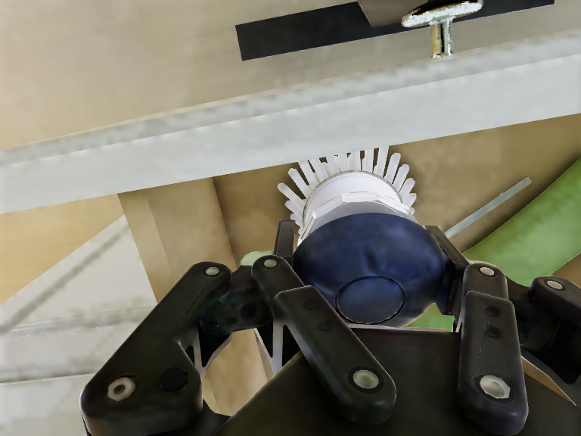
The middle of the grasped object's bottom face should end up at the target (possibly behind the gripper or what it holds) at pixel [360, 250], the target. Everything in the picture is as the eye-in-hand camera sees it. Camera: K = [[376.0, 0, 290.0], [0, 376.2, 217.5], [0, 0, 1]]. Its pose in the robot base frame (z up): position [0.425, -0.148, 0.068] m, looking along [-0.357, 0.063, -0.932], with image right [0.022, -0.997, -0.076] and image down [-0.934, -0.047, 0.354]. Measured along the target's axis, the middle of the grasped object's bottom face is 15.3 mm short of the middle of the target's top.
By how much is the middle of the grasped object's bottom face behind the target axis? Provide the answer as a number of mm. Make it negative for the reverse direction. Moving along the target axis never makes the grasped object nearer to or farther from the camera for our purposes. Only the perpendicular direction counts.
+3.4

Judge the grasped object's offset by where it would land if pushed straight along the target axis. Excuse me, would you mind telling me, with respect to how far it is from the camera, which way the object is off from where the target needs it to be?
Too far from the camera

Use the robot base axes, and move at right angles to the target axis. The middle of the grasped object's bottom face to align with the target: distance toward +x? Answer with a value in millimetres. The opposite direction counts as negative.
+3.4

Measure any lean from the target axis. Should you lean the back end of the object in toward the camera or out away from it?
toward

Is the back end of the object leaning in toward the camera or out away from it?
away

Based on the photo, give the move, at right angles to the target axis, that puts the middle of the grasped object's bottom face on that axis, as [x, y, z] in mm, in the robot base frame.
[3.4, 0.5, 0.0]

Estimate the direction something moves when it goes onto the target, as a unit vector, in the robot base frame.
[0.00, 0.00, -1.00]

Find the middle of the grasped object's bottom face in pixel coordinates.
(364, 275)

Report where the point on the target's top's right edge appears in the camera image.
(423, 237)

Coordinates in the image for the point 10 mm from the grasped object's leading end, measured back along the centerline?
(368, 294)

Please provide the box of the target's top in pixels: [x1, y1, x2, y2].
[299, 191, 421, 301]

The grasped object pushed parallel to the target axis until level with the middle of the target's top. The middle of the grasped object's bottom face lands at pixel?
(360, 257)

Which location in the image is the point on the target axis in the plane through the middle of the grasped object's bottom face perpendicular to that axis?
(364, 267)
